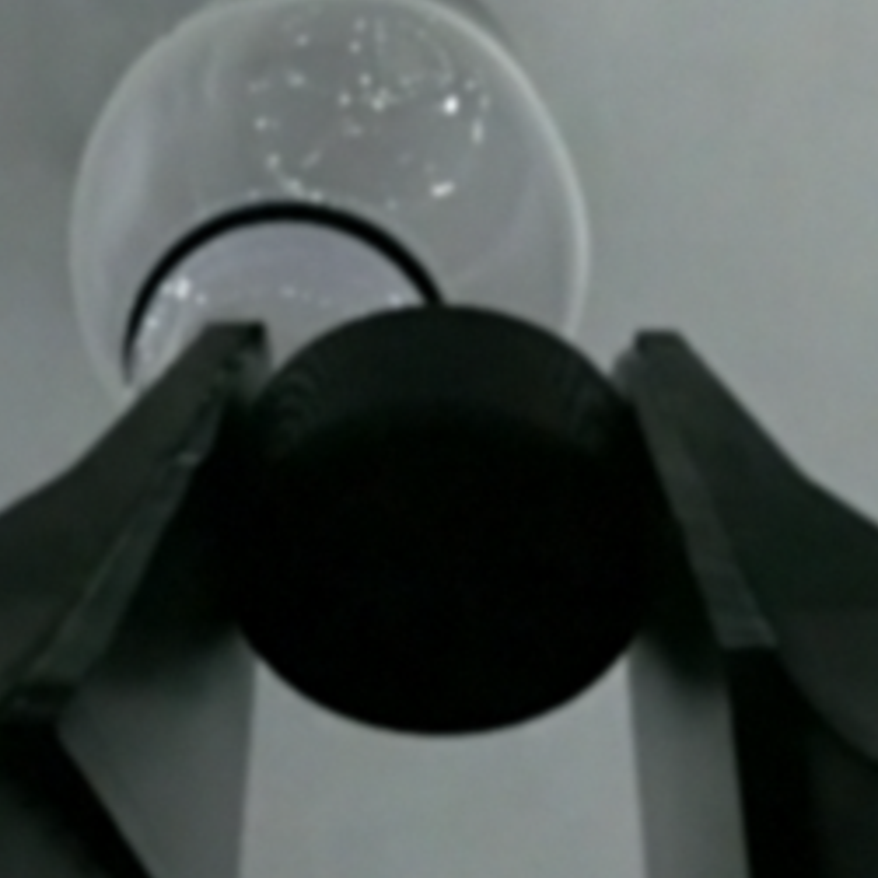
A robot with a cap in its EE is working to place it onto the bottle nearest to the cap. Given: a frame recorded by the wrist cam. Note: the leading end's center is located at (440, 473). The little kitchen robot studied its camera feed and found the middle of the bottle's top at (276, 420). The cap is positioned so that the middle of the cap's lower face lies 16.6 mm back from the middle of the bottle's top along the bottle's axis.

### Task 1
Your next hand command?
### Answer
Tilt the cap's back end 14° closer to the camera, pivoting on its leading end. Move the cap 13 mm left and 4 mm farther from the camera. Then slide it straight on.
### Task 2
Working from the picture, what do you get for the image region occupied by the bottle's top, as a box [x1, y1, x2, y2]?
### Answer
[131, 277, 424, 555]
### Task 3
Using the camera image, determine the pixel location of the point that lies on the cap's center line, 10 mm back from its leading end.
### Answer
(438, 556)
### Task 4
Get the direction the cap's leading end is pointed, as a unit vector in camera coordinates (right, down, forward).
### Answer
[-0.01, -0.36, 0.93]
